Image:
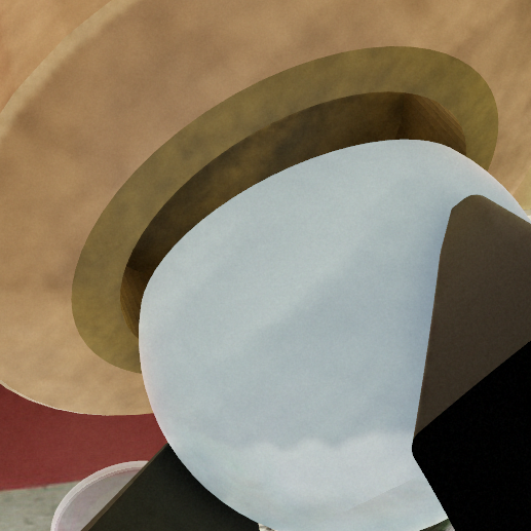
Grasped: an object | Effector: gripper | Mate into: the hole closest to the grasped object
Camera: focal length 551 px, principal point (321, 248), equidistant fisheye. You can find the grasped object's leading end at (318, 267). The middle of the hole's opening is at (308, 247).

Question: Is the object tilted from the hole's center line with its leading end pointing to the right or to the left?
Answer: right
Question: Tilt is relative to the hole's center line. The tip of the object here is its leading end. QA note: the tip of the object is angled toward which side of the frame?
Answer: Right
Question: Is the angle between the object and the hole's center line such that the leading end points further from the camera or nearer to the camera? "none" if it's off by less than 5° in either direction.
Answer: none
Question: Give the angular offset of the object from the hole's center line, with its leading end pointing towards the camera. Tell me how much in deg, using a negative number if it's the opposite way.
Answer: 1
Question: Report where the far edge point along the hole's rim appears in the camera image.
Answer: (345, 306)
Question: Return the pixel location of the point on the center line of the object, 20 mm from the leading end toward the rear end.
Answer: (374, 380)
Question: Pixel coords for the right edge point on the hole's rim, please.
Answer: (466, 147)
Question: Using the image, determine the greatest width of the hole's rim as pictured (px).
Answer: 389 px
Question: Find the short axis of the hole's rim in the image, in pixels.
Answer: 194 px
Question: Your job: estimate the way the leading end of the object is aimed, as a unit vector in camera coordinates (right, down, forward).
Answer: [-0.41, -0.80, 0.45]
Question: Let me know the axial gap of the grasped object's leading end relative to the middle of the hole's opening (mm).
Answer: 4.2 mm
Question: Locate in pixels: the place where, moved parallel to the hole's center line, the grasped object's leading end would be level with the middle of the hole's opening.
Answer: (305, 247)
